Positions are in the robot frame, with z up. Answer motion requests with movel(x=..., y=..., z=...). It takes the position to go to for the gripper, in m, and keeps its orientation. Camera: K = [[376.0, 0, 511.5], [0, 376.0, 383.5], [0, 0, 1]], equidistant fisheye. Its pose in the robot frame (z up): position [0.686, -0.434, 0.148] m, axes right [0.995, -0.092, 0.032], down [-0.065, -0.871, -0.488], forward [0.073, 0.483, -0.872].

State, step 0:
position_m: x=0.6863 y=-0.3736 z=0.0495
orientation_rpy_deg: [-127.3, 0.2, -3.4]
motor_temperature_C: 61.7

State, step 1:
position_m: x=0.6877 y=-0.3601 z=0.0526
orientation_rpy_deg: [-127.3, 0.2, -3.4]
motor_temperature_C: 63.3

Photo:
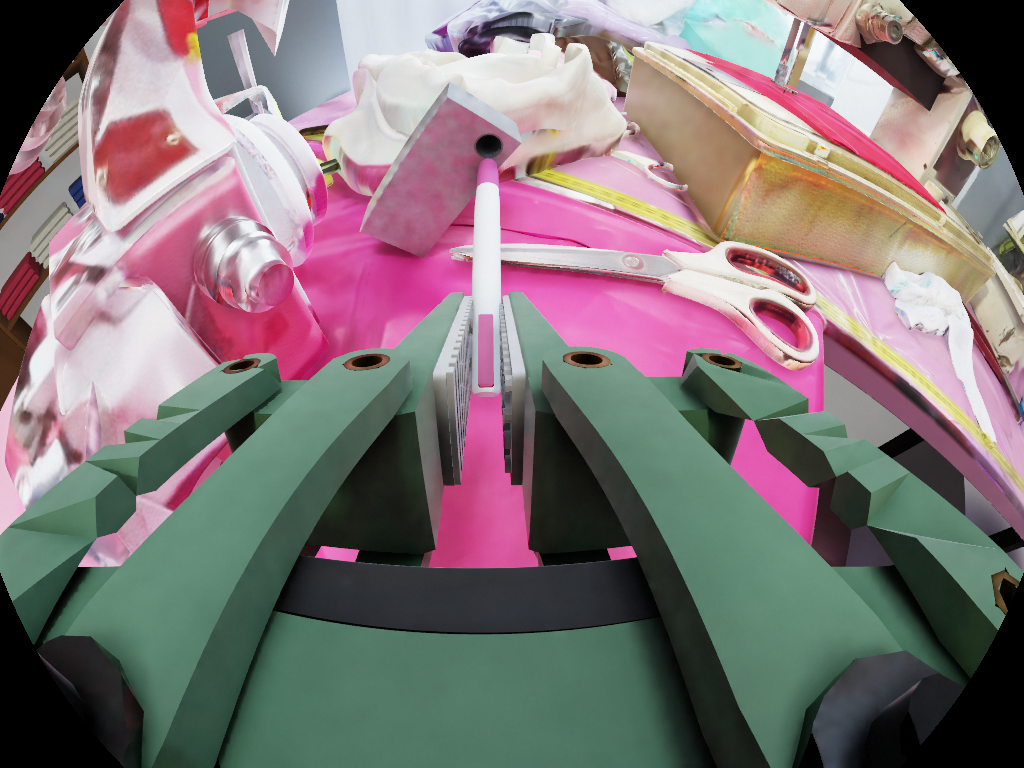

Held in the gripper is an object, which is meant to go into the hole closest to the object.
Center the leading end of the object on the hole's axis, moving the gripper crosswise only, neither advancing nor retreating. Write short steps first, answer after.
Now at x=0.6877 y=-0.3601 z=0.0526
Move by x=0.0003 y=0.0000 z=0.0071
x: 0.6877 + 0.0003 = 0.6880
y: -0.3601 + 0.0000 = -0.3601
z: 0.0526 + 0.0071 = 0.0597
Answer: movel(x=0.6880, y=-0.3601, z=0.0597)
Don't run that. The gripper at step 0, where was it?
x=0.6863 y=-0.3736 z=0.0495
